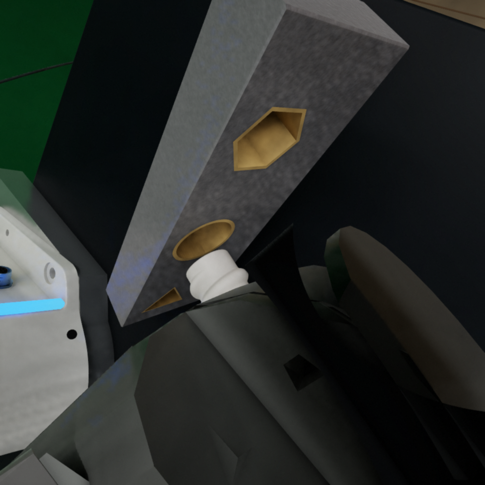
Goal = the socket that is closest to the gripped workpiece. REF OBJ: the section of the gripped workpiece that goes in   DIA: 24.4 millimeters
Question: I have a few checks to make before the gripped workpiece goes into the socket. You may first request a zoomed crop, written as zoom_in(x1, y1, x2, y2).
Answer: zoom_in(130, 190, 240, 300)
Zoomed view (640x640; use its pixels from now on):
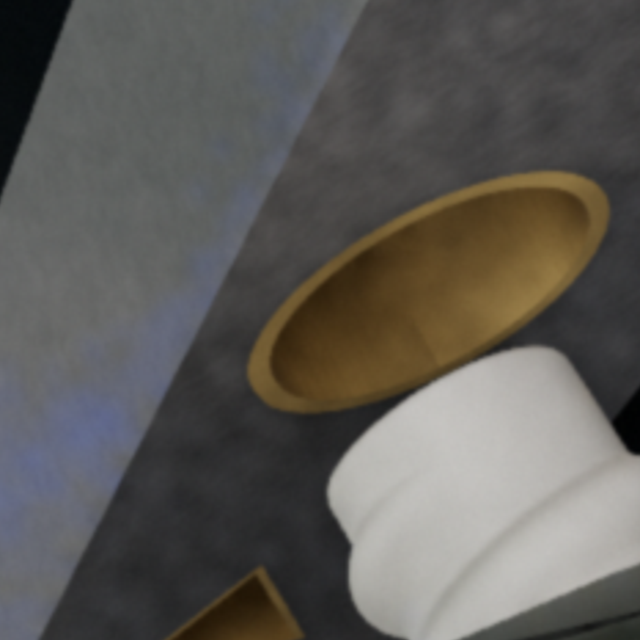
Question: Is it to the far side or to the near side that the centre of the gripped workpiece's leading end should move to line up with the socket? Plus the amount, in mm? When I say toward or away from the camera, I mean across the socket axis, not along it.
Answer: near side, 0.4 mm
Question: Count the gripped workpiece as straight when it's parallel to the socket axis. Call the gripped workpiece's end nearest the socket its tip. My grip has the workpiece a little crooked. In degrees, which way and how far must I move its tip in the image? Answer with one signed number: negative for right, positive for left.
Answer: -2.9°
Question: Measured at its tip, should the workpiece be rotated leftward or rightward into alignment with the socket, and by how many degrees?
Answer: Rightward, 2.9°
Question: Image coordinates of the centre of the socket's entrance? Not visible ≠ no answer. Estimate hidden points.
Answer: (433, 297)
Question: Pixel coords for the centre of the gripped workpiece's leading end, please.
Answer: (447, 428)
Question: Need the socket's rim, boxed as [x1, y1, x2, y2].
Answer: [270, 186, 589, 399]
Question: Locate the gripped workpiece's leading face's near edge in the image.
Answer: (421, 384)
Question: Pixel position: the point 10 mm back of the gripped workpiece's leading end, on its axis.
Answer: (518, 542)
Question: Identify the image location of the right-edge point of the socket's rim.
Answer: (588, 212)
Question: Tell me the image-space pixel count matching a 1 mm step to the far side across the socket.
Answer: 5.4
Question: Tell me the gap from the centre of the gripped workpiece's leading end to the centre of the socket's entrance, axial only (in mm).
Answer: 9.4 mm
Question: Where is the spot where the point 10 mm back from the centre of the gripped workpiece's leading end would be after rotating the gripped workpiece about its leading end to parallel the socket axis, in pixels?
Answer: (512, 546)
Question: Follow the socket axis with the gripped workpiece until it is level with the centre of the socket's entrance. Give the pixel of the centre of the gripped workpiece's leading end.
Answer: (390, 323)
